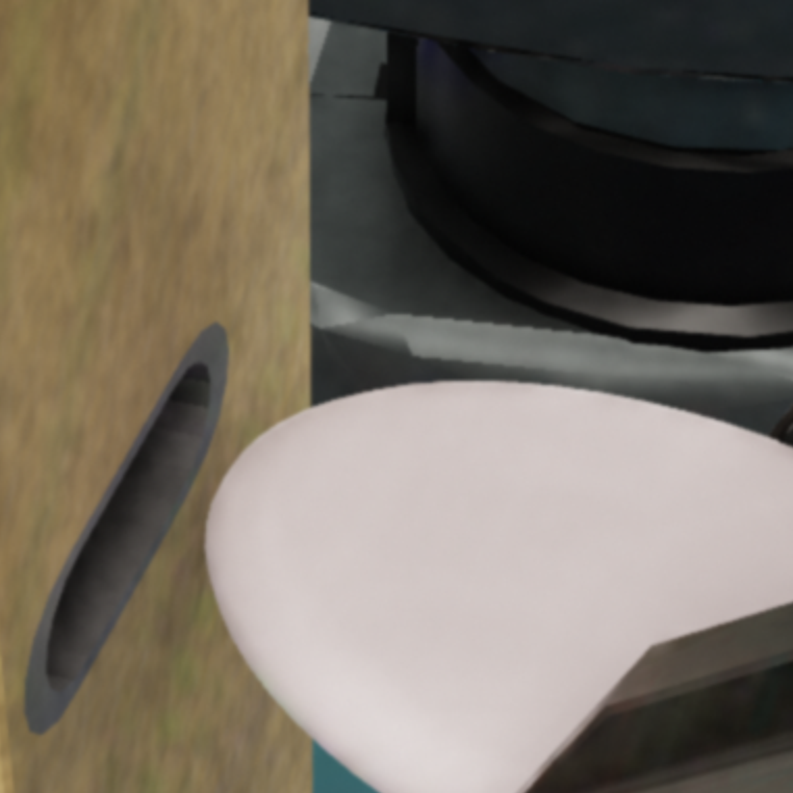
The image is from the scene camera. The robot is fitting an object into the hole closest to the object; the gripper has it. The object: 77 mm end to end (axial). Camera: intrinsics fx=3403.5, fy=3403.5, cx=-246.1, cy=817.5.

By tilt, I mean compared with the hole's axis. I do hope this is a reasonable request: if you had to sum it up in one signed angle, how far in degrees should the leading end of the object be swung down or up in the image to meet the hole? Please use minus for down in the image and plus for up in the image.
-12°
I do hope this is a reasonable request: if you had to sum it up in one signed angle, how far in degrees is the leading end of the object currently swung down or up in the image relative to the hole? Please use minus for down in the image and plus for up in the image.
+12°
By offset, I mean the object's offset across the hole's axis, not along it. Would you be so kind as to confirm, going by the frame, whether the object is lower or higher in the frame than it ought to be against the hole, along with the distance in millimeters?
Higher, 6.3 mm
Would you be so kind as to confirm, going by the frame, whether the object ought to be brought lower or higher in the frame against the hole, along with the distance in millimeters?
Lower, 6.3 mm
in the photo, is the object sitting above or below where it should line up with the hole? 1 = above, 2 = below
1
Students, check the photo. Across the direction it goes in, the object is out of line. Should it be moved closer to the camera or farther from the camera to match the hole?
Closer
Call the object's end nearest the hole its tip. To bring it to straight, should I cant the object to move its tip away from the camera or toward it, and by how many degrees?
Tip toward the camera, 4°
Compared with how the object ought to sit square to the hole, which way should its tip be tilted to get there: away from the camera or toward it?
Toward it
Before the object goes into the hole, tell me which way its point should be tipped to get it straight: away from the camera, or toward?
Toward
